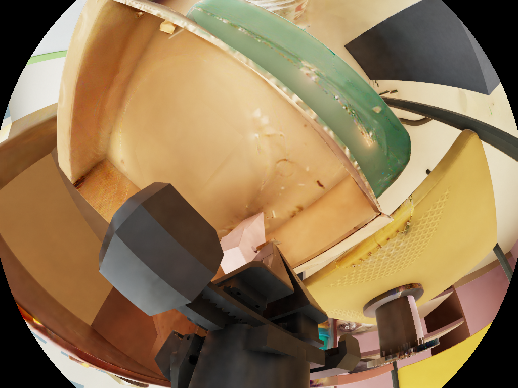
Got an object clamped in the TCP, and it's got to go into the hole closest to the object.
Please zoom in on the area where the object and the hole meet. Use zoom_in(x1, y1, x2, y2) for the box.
zoom_in(210, 200, 310, 300)
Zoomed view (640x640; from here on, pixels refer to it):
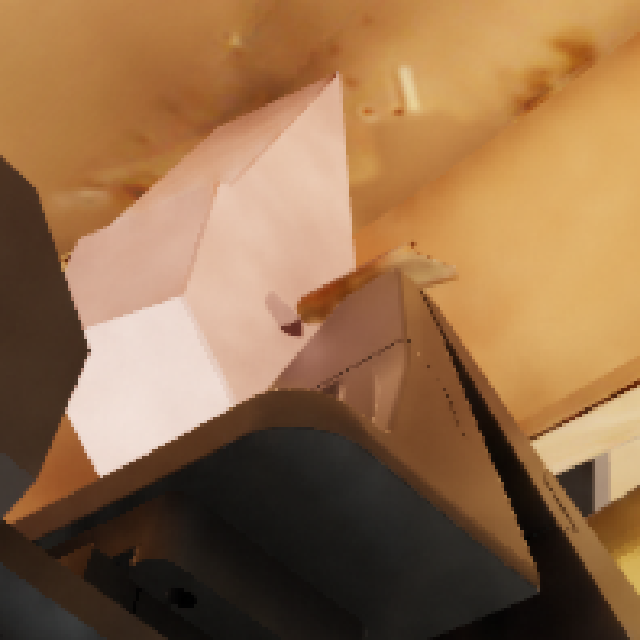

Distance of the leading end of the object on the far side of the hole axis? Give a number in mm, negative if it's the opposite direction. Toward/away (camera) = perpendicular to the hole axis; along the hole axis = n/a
3

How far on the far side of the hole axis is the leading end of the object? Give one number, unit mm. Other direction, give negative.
3

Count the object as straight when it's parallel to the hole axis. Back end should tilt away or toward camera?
toward

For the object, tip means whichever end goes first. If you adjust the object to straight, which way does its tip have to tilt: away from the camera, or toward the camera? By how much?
Away from the camera, 12.3 degrees
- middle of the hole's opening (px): (284, 317)
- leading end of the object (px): (299, 312)
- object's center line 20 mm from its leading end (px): (426, 268)
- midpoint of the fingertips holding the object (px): (394, 295)
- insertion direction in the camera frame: [-0.80, 0.42, 0.43]
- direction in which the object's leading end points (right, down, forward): [-0.89, 0.39, 0.24]
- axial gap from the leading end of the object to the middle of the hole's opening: 1 mm
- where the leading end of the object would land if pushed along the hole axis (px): (293, 314)
